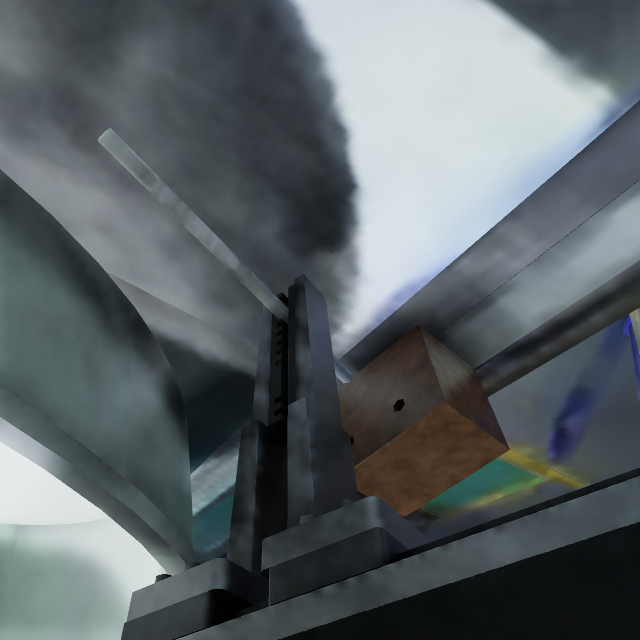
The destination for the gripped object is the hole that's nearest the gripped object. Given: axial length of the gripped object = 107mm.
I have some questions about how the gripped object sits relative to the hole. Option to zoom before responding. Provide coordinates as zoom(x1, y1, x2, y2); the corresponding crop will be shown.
zoom(320, 340, 420, 440)
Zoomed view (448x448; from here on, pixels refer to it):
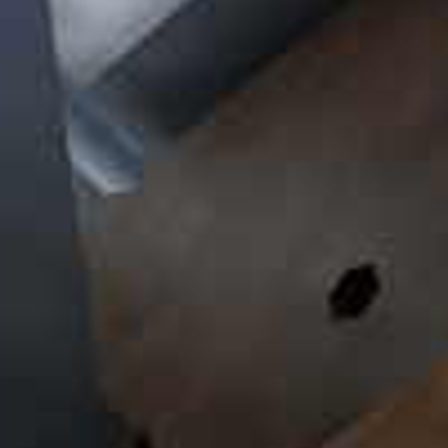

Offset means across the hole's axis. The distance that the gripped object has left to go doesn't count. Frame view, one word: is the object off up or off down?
down

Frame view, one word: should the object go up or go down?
up

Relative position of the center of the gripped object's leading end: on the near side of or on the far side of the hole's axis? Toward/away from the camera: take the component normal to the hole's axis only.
Far side

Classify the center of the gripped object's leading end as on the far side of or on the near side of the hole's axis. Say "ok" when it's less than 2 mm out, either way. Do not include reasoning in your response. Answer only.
Far side
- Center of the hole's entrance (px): (353, 292)
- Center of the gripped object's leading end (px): (124, 171)
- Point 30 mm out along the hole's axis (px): (86, 109)
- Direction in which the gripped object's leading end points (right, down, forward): [0.57, 0.60, 0.56]
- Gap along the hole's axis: 22.0 mm
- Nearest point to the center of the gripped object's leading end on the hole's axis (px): (160, 160)
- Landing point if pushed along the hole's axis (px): (316, 301)
